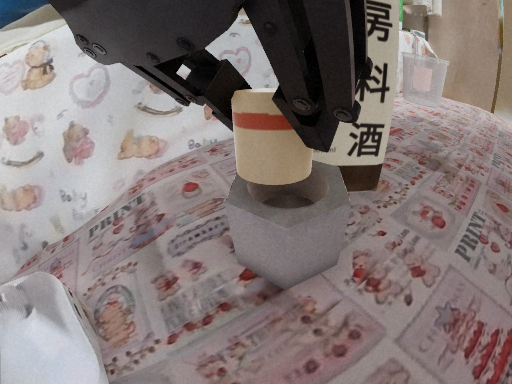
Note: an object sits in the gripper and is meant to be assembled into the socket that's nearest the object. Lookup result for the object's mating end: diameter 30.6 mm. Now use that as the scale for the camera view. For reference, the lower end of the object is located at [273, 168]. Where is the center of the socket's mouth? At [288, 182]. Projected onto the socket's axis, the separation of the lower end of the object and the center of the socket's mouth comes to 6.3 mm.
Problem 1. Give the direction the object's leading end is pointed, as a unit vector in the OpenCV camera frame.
[0.03, 0.88, 0.47]
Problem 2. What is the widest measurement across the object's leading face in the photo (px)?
74 px
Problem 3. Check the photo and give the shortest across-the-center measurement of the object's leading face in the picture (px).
29 px
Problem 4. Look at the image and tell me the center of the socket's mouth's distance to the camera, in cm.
9.6 cm
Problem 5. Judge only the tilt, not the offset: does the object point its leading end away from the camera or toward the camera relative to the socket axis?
Toward
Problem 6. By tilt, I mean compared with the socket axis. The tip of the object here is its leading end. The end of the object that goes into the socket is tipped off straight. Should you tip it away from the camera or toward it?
away
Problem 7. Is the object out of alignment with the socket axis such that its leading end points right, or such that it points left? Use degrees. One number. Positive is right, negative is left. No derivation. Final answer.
-2.5
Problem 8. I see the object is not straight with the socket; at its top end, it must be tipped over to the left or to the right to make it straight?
It must be tipped to the left.
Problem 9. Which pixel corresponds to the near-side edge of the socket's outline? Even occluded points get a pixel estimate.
[290, 208]
